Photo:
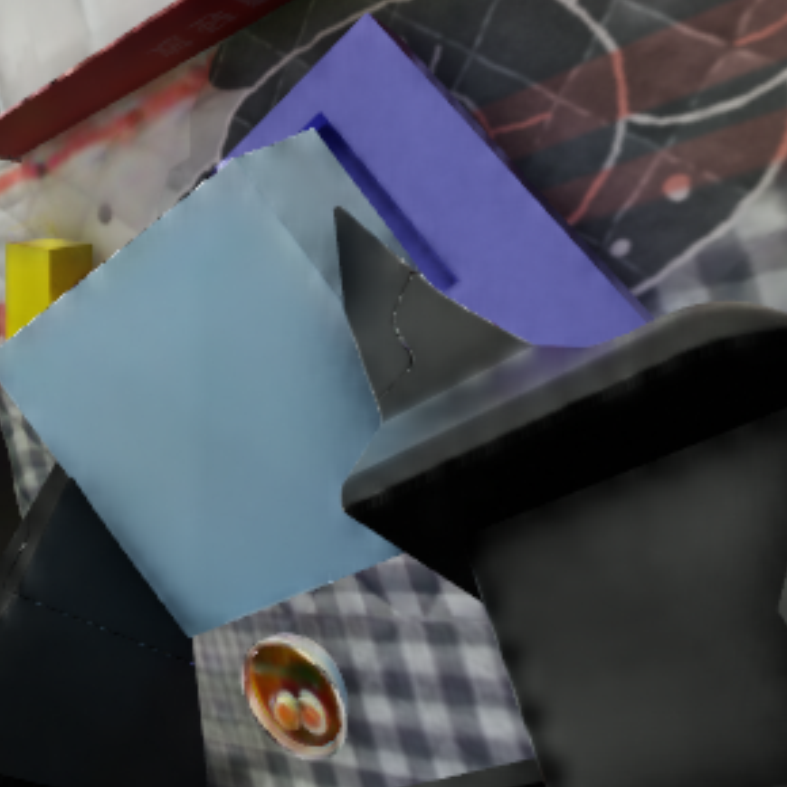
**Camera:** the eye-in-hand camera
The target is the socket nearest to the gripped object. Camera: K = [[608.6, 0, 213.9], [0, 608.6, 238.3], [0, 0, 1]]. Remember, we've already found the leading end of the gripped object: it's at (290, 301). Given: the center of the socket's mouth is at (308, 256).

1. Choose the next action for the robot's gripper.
Swing the gripped object's tail end 13° up in the image and 10° away from the camera, pivoting on its leading end. Roll it 5° counterclockwise, as seen from its tail end. Move the gripped object 10.5 mm up in the image and 11.5 mm away from the camera. Then guide it straight in.
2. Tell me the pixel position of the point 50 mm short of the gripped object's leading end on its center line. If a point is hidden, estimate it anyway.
(226, 400)
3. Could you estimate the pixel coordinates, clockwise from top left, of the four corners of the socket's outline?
(191, 237), (320, 110), (459, 280), (296, 393)
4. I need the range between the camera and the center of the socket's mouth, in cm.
19.3 cm
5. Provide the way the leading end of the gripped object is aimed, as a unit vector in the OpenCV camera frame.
[0.33, -0.24, 0.91]
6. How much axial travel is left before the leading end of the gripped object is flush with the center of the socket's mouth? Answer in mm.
42.7 mm
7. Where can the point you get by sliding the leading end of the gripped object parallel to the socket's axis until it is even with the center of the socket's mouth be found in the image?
(351, 279)
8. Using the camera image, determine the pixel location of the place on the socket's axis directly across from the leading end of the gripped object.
(239, 272)
